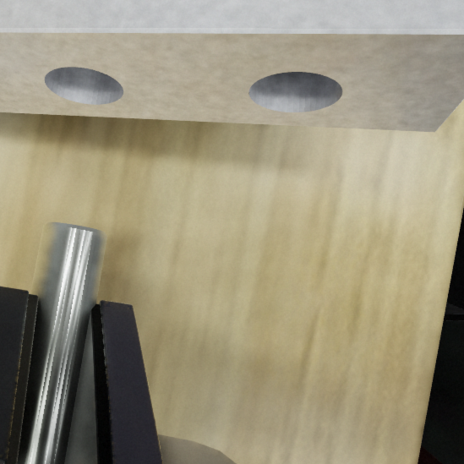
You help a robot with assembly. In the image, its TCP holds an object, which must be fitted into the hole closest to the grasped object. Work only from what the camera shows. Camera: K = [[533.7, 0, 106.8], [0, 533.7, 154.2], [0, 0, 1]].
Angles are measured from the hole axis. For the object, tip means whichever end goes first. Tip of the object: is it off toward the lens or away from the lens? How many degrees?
Toward the lens, 6°
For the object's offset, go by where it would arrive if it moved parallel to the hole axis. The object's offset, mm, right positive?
2.9 mm
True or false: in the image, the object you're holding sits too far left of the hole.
False
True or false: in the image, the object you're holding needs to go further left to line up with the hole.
True
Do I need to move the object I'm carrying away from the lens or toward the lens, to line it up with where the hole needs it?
I need to move it toward the lens.
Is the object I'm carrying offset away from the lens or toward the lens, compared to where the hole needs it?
It's offset away from the lens.
